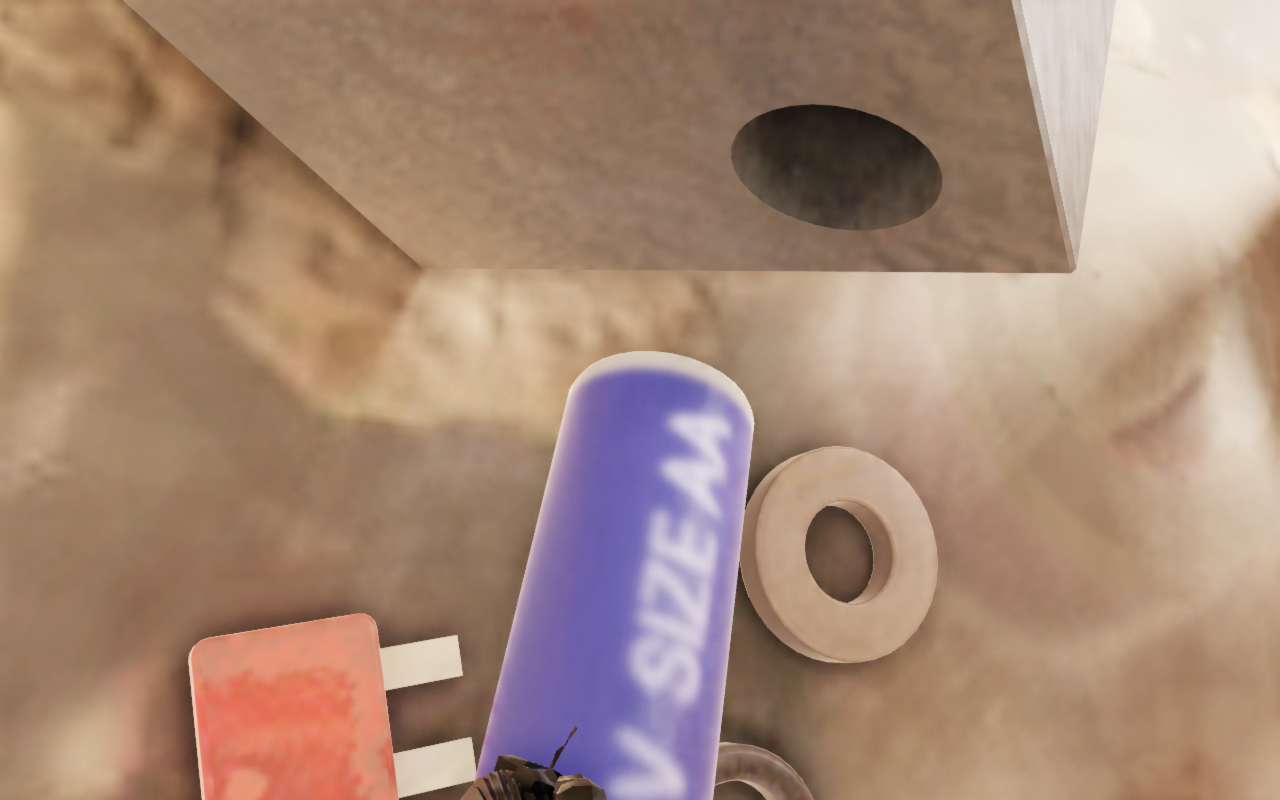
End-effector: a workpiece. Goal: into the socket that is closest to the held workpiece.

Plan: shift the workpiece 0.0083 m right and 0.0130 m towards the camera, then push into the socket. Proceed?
Not yet. Tilt the workpiece's back end 5.4° left and 17.2° away from the camera, pivoting on its leading end. Then make that move, and push it straight in.

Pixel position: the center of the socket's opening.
(834, 172)

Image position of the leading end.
(663, 394)

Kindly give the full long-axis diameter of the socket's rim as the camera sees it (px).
213 px

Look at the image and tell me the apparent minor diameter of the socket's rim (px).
121 px

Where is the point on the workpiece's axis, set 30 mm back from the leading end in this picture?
(599, 758)

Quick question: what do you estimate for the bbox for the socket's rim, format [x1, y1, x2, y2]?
[731, 104, 942, 230]

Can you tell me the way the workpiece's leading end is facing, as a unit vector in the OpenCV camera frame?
[0.15, -0.78, 0.61]

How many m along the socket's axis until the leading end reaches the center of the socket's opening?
0.0155 m

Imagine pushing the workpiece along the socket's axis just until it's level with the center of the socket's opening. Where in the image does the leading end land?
(709, 231)

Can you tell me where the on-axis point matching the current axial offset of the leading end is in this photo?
(789, 358)
